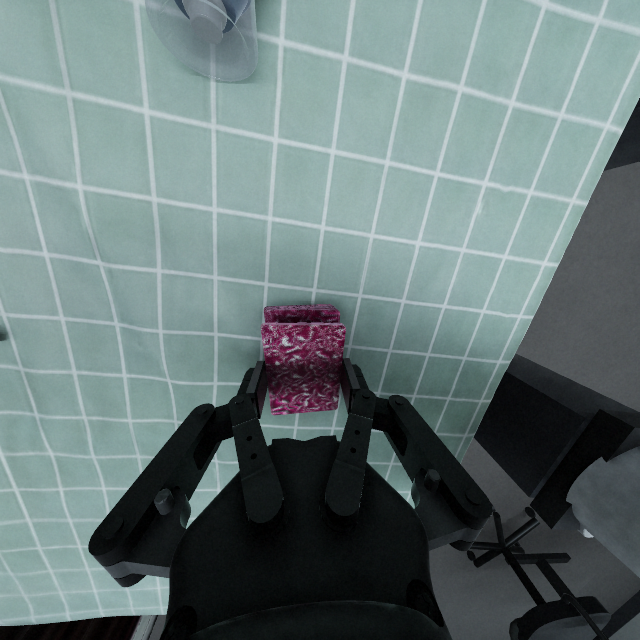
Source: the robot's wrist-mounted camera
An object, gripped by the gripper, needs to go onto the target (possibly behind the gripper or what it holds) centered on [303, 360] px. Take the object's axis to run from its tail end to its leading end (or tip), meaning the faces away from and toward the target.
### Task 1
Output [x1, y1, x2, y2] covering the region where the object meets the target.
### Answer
[210, 260, 420, 470]
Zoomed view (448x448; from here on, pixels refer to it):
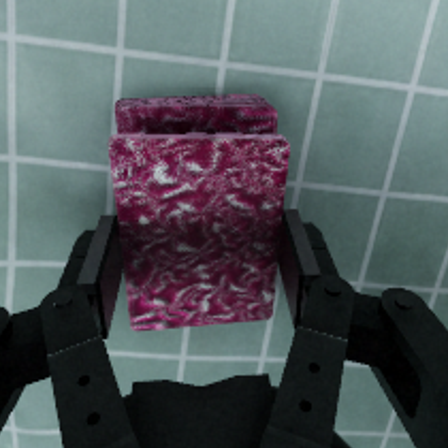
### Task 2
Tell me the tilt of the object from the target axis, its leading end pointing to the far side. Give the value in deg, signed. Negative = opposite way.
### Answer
-10
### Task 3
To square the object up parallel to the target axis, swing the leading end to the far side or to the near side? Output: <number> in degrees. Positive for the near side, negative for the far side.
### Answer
-10
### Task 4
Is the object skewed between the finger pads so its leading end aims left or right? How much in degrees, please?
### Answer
Hard to tell from this view: somewhere between 27° left and 5° right. A closer look or another angle would help.
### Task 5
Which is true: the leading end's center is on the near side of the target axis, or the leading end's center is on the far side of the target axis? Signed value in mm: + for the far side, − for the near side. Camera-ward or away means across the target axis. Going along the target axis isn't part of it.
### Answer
2.8
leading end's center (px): (200, 236)
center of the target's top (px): (199, 214)
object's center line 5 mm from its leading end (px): (200, 245)
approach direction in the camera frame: [-0.08, -0.31, 0.95]
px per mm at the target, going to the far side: 2.3
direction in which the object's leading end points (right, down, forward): [-0.07, -0.47, 0.88]
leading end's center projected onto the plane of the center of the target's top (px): (200, 220)
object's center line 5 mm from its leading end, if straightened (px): (200, 243)
